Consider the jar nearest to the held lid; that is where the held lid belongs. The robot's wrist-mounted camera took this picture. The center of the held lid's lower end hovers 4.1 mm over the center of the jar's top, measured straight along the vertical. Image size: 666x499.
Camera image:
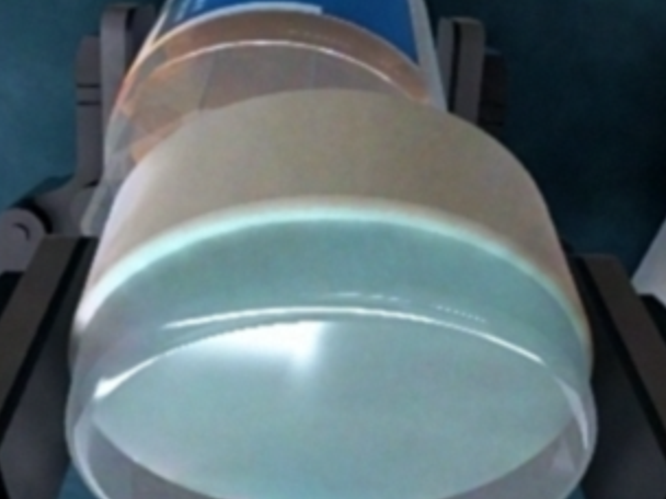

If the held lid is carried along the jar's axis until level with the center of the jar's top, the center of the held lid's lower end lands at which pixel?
(328, 250)
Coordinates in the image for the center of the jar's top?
(269, 262)
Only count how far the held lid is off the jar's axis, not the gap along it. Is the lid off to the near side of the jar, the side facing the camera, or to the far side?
near
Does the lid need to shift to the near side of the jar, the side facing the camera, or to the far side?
far
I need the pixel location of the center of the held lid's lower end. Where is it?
(327, 268)
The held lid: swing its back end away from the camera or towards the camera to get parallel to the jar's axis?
towards
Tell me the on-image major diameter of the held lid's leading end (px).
443 px
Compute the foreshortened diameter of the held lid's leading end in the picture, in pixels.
305 px
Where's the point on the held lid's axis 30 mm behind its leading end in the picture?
(329, 454)
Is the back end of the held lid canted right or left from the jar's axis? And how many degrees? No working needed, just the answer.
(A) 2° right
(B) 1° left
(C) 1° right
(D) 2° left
A
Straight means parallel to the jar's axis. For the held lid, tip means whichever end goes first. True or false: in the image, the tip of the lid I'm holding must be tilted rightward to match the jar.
True
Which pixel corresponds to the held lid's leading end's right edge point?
(543, 279)
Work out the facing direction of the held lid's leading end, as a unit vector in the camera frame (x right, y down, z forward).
[0.01, -0.61, 0.79]
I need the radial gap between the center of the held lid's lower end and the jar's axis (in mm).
9.9 mm
